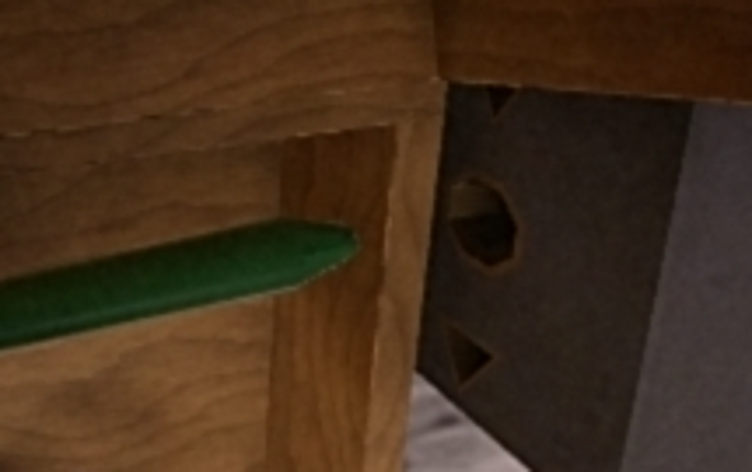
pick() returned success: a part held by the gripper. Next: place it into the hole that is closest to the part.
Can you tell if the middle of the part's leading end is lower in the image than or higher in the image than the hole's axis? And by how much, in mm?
0.1 mm higher

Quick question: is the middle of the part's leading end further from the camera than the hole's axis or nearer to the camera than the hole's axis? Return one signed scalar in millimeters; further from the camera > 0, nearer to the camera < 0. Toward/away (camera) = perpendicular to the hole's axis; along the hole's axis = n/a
-4.8

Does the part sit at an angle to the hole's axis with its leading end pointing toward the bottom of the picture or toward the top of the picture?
Up

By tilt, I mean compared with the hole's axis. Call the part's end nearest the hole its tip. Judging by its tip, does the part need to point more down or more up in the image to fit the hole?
down

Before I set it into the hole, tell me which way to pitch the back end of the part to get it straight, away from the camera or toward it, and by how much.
Toward the camera by 5°

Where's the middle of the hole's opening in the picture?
(481, 222)

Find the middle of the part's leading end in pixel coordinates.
(350, 238)

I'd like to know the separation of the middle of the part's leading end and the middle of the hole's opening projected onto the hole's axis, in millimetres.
19.5

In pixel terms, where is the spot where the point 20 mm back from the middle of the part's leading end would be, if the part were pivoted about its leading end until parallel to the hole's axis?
(191, 259)

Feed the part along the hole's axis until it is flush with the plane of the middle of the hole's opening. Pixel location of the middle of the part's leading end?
(507, 217)

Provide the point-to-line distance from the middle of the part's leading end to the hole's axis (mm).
4.8
